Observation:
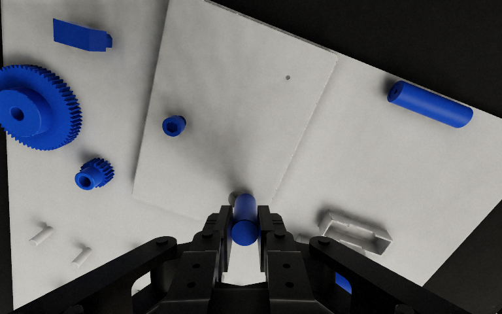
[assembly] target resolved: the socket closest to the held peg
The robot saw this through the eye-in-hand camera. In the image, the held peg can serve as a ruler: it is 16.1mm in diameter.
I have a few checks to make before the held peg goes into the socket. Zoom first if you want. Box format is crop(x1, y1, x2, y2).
crop(170, 160, 290, 280)
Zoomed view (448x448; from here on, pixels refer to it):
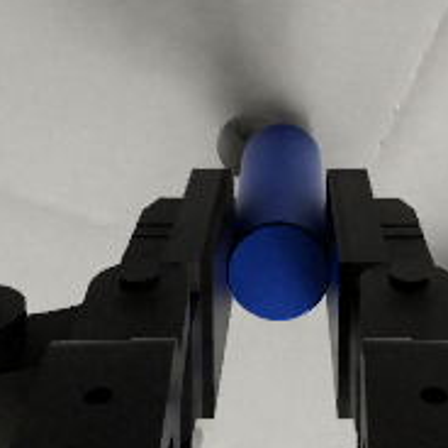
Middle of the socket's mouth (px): [256, 148]
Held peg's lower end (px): [281, 160]
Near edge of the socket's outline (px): [262, 113]
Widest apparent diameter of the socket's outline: 81 px
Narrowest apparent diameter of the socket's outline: 69 px
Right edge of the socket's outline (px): [296, 155]
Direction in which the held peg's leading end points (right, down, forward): [-0.01, -0.16, 0.99]
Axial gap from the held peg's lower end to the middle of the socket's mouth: 3.5 mm
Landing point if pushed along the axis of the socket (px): [283, 151]
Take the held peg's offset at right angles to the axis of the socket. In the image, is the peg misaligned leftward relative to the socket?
No
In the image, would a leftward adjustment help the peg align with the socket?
Yes
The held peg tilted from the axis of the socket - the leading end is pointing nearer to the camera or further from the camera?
Further
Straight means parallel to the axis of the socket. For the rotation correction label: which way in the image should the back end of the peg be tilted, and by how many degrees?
Left, 2°
